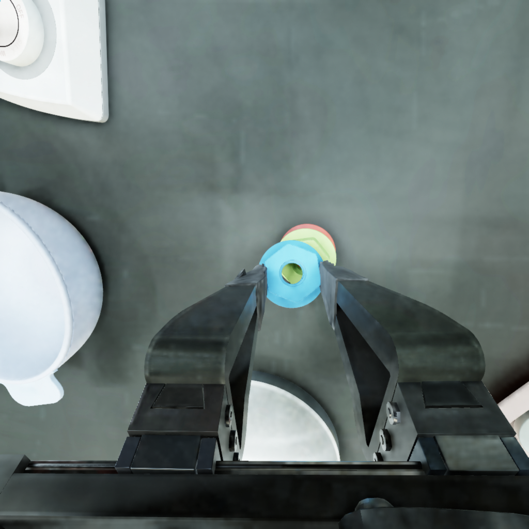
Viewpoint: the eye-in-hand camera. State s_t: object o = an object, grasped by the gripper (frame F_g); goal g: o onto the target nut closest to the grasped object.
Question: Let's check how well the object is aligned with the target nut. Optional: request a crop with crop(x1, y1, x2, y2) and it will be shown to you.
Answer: crop(240, 200, 360, 320)
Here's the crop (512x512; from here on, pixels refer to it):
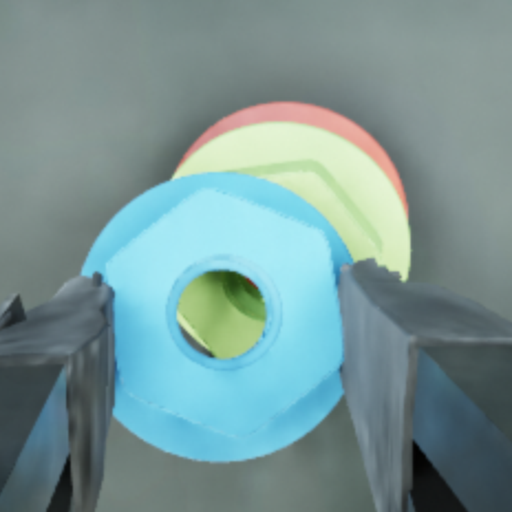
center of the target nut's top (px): [270, 275]
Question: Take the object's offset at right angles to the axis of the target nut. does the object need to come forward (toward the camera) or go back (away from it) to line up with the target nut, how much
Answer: forward, 4.2 mm
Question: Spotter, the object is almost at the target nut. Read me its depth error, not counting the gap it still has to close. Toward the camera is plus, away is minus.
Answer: -4.2 mm
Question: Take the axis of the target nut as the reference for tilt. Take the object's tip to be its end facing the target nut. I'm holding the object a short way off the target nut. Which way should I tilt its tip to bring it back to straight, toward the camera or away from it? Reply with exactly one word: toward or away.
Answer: toward
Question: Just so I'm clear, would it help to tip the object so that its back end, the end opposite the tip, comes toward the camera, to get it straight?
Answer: No
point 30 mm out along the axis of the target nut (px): [244, 353]
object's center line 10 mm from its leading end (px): [222, 313]
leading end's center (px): [218, 316]
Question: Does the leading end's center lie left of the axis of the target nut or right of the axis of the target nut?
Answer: left
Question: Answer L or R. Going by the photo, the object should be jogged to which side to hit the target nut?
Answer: R
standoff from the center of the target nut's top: 0.94 cm
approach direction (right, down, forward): [0.21, -0.27, 0.94]
